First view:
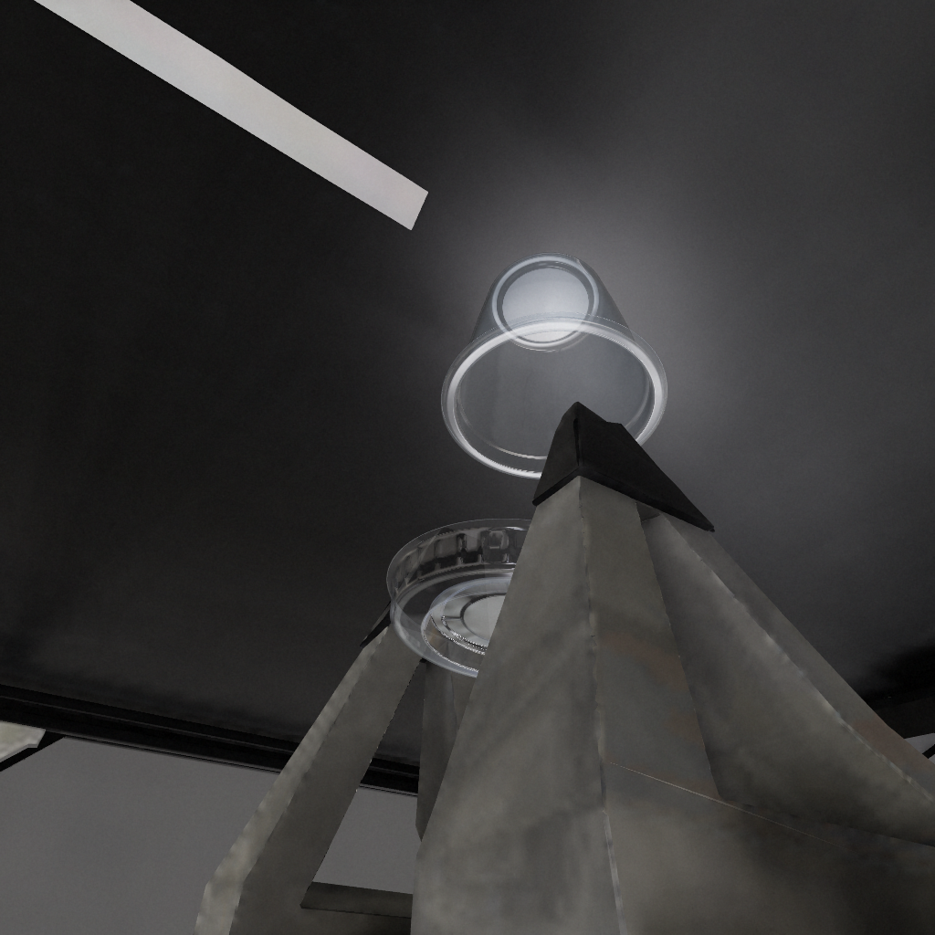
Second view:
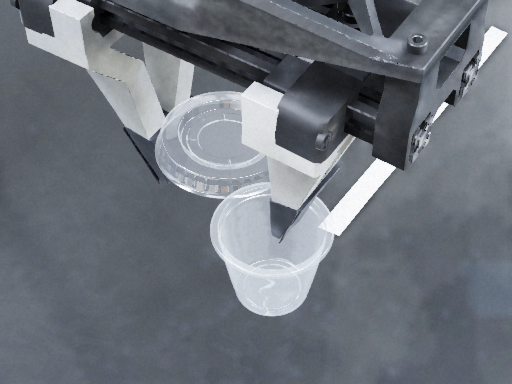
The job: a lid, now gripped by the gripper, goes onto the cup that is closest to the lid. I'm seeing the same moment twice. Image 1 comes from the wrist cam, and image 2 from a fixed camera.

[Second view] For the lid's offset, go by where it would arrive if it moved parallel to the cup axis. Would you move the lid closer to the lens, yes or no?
Yes

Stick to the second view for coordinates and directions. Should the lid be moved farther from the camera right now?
No

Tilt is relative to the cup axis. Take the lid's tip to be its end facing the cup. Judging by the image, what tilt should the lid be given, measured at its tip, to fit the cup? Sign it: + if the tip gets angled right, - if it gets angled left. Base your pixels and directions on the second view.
2°

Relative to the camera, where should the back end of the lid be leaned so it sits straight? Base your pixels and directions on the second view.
Toward the camera

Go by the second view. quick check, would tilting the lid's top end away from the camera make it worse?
yes

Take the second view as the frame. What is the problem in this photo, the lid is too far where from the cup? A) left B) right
A

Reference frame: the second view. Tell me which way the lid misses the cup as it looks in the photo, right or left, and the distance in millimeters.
Left, 15.3 millimeters
